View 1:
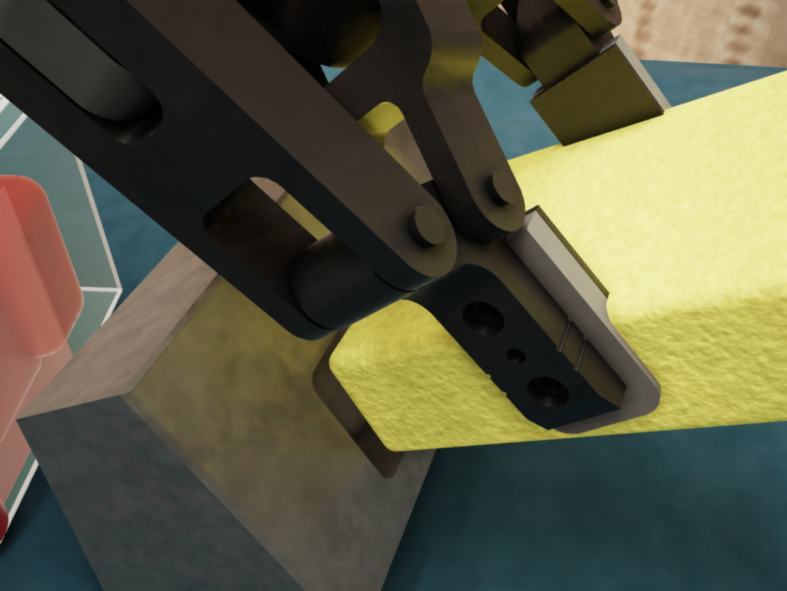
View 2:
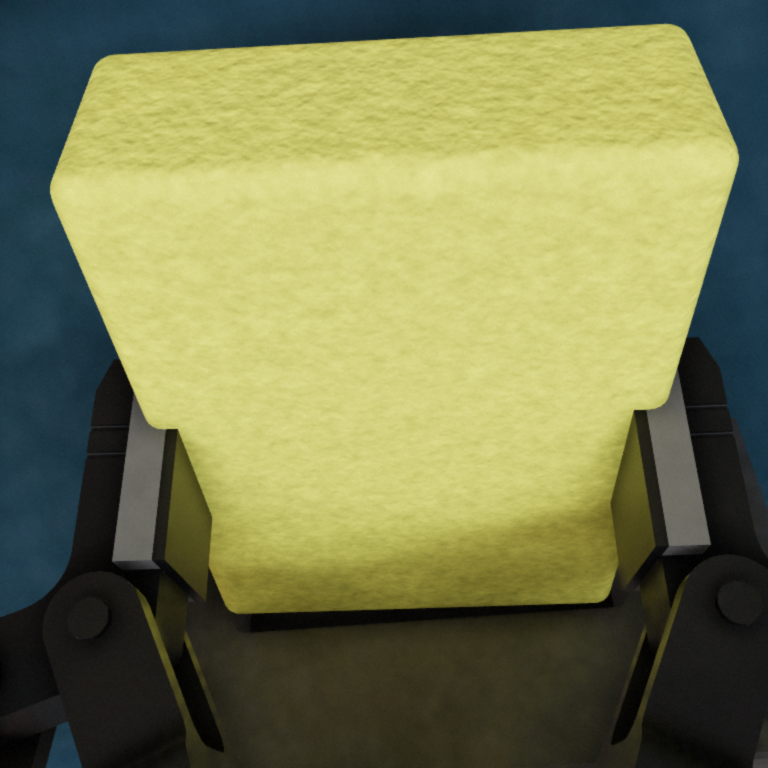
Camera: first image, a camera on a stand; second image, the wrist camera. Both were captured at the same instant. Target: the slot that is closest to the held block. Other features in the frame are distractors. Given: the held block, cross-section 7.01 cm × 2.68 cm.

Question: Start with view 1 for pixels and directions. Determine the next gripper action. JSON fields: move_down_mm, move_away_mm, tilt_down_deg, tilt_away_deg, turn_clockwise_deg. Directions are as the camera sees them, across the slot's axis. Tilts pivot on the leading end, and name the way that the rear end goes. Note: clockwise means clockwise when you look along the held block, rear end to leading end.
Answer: {"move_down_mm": 2.3, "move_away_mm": -0.6, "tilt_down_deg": -2, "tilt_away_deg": 1, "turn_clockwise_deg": -2}
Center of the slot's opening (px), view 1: (410,315)
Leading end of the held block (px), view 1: (416,303)
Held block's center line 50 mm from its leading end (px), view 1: (623,259)
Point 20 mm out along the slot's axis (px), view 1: (484,297)
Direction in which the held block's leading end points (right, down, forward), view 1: [-0.79, 0.18, 0.59]
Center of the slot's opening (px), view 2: (423,545)
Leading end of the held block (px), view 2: (414,548)
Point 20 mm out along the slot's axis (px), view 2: (417,490)
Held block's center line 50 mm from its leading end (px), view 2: (404,381)
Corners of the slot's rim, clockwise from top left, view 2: (240,492), (600,464), (632,605), (229,633)
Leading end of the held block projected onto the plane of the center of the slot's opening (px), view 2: (415,553)
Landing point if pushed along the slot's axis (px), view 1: (409,305)

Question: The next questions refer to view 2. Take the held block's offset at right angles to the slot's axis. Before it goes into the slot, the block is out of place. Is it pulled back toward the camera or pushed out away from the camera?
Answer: Pulled back

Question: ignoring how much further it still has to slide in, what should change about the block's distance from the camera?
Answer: make it farther
